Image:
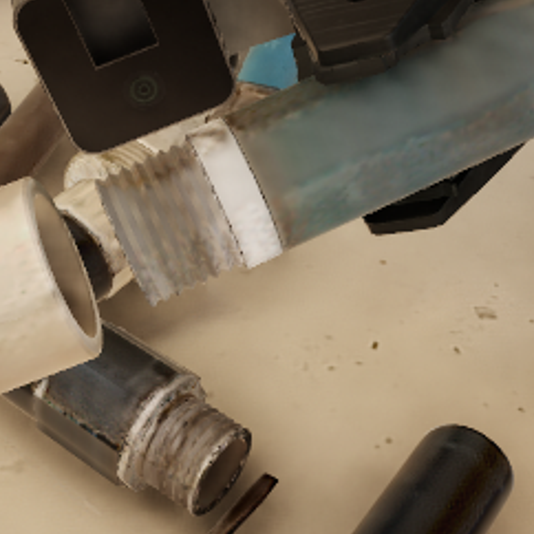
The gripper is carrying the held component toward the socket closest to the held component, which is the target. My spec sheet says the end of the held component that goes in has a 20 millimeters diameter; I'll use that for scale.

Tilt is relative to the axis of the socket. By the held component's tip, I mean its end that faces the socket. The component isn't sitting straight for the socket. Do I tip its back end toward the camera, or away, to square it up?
Toward

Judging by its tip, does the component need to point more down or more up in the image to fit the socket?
up

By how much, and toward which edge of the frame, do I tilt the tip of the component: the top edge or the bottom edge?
3° toward the top edge
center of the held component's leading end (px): (123, 243)
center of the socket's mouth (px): (66, 265)
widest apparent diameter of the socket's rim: 148 px
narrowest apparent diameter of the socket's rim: 28 px
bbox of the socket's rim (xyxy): [35, 195, 95, 334]
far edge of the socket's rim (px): (78, 260)
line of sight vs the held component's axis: 87°
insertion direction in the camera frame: [-0.93, 0.36, 0.04]
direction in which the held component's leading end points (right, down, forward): [-0.91, 0.41, -0.03]
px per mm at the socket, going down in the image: 7.0

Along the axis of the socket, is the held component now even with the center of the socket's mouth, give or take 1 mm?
no
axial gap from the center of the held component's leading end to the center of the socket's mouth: 8.7 mm
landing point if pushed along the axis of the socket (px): (66, 265)
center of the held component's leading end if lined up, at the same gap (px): (123, 243)
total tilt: 6°
